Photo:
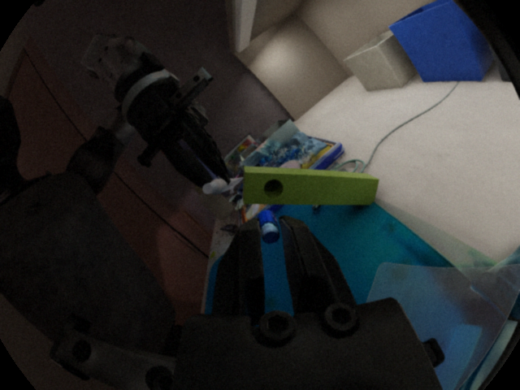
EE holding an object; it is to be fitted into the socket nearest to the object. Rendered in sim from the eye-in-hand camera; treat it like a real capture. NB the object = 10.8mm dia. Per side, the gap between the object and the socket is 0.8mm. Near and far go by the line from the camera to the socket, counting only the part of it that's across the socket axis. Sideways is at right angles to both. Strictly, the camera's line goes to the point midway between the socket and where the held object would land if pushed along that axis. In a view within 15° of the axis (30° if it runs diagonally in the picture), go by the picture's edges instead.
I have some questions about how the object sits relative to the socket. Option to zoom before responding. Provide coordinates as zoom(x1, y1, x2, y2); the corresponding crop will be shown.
zoom(210, 150, 310, 250)
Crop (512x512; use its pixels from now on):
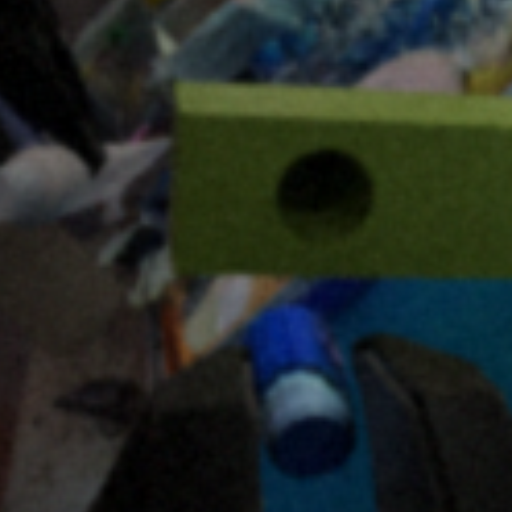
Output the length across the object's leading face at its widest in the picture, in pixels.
98 px
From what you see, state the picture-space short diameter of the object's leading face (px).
83 px
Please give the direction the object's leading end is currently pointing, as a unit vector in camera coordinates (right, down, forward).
[-0.10, -0.41, 0.91]
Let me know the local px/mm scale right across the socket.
7.9
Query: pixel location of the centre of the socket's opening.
(325, 197)
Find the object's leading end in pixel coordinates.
(288, 346)
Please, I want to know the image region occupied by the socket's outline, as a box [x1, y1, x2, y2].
[276, 149, 373, 243]
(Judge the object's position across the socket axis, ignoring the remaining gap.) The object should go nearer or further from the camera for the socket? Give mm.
Nearer, 7.3 mm.
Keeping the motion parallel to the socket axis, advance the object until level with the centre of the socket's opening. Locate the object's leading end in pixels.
(267, 279)
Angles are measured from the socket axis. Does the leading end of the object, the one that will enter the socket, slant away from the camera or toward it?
toward
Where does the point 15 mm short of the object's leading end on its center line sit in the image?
(307, 422)
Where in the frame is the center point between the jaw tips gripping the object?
(302, 358)
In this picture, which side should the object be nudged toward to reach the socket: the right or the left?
It should be nudged toward the right.
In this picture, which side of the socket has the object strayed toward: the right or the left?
It has strayed toward the left.
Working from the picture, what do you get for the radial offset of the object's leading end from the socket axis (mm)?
13.1 mm
